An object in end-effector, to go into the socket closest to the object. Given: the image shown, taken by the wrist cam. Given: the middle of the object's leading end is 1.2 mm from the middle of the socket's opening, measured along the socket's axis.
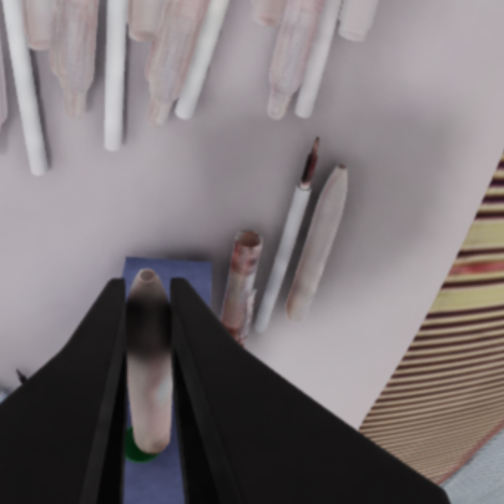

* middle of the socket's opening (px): (140, 443)
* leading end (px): (152, 441)
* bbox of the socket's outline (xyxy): [120, 426, 161, 461]
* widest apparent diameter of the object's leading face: 30 px
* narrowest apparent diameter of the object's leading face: 26 px
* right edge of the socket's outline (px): (161, 442)
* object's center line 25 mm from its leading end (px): (151, 410)
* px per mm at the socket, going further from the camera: 2.8
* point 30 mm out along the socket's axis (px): (136, 398)
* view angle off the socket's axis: 25 degrees
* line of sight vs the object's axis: 21 degrees
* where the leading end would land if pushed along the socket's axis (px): (152, 442)
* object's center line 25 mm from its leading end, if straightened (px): (150, 404)
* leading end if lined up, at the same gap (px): (140, 441)
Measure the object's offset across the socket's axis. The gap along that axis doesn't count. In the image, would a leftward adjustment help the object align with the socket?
Yes
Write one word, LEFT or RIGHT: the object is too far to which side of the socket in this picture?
RIGHT
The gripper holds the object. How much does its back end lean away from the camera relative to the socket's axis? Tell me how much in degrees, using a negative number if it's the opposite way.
-4
